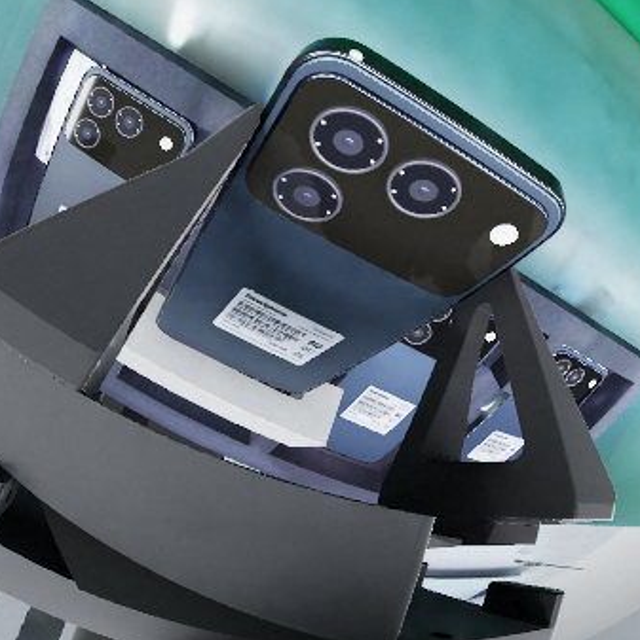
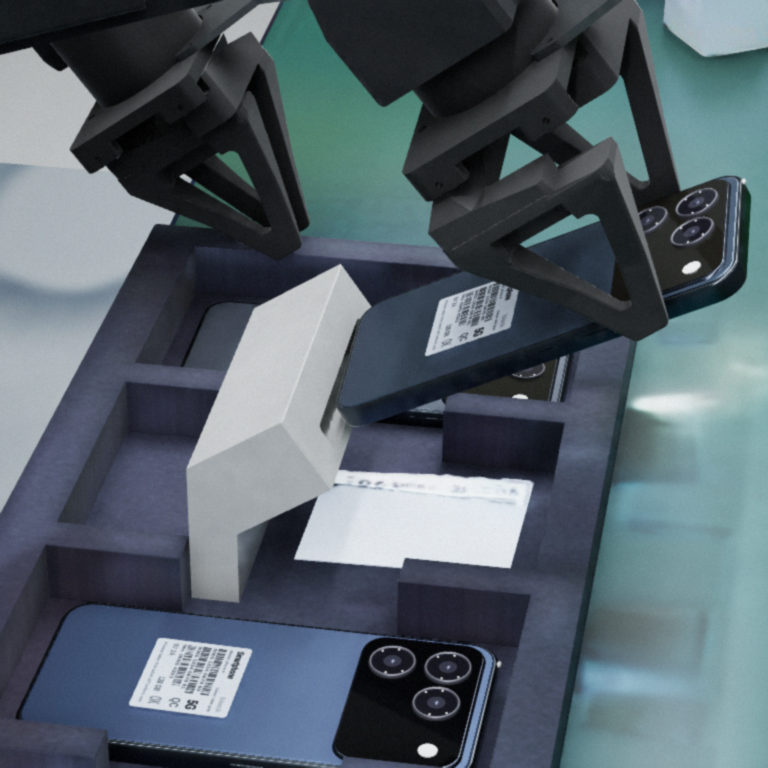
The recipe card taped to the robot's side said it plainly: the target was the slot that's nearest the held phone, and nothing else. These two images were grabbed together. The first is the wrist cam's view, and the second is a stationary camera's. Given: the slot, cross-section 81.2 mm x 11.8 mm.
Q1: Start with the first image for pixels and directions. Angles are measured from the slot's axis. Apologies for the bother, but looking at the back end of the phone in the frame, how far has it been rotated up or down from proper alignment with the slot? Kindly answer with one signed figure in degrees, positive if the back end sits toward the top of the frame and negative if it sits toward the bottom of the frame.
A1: +7°
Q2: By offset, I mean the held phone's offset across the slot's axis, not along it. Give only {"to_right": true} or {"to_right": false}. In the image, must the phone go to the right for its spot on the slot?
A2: {"to_right": true}
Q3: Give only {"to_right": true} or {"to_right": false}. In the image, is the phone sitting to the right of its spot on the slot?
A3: {"to_right": false}
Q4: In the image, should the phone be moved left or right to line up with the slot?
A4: Right
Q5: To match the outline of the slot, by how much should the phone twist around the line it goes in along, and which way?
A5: Clockwise, 2°.
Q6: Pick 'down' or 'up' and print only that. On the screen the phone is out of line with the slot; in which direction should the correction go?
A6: up
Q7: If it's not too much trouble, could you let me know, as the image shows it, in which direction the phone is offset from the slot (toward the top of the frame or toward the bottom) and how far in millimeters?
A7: Toward the bottom of the frame, 2.3 mm
